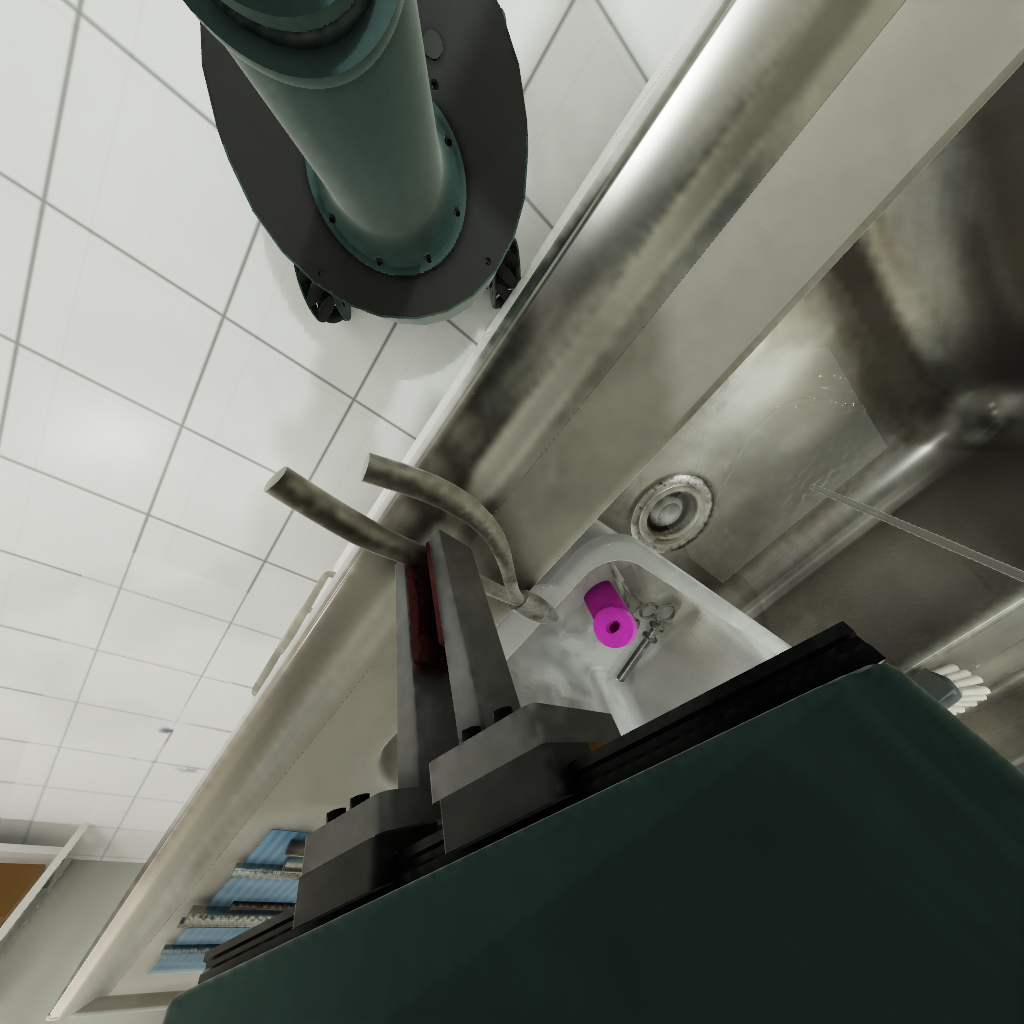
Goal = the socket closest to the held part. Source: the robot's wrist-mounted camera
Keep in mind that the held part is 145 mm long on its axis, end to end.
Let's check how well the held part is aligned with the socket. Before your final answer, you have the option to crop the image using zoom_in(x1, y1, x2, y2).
zoom_in(450, 530, 630, 710)
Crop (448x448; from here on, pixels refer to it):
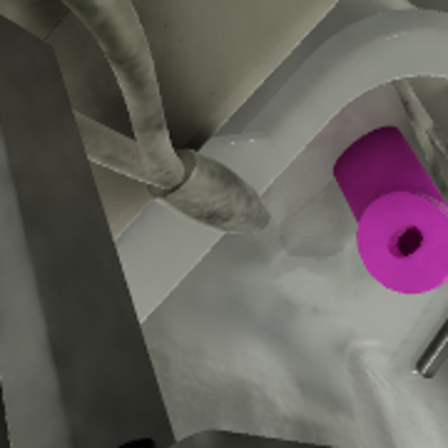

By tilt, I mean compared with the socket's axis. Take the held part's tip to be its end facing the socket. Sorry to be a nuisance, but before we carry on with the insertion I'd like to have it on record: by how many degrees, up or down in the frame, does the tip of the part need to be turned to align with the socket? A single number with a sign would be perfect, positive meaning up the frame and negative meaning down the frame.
+14°

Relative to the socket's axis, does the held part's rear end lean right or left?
Left

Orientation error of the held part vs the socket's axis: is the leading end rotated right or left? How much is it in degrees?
Right, 7°

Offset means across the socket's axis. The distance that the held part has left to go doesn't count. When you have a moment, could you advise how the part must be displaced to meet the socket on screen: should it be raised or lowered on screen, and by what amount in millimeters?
Lowered, 6.0 mm

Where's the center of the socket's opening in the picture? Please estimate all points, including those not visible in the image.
[404, 241]

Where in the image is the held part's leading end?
[257, 221]

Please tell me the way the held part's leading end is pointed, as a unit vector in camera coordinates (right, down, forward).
[0.58, 0.49, 0.65]

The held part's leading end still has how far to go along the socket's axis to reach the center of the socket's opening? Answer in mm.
Hard to tell from nearly end-on: probably 135 to 168 mm. A side view would help.

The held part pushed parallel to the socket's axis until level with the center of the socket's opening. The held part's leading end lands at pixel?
[402, 224]

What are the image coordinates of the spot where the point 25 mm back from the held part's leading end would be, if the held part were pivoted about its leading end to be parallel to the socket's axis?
[210, 220]
